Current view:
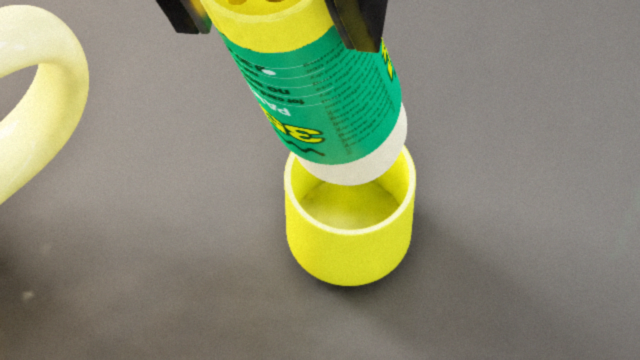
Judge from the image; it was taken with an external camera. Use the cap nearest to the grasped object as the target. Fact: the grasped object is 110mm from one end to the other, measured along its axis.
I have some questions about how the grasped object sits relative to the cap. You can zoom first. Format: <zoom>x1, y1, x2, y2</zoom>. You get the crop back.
<zoom>190, 0, 540, 350</zoom>
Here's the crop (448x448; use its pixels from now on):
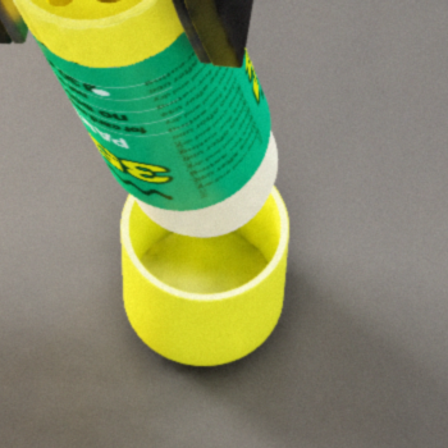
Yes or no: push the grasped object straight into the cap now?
No. Tilt the grasped object's back end 9° right and 10° away from the camera, pivoting on its bottom. Shift the grasped object 5 mm toward the camera. Then slide it straight in.
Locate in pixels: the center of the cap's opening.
(204, 226)
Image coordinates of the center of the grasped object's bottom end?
(207, 173)
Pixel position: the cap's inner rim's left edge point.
(128, 224)
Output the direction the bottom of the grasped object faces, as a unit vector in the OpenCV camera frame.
[0.17, 0.30, 0.94]
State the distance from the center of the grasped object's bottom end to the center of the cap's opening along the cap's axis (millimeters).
11 mm
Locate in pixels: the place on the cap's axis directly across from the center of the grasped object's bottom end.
(205, 196)
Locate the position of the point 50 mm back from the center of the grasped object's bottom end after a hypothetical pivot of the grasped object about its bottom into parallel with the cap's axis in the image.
(210, 26)
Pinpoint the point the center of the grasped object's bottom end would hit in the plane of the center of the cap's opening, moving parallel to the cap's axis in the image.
(206, 202)
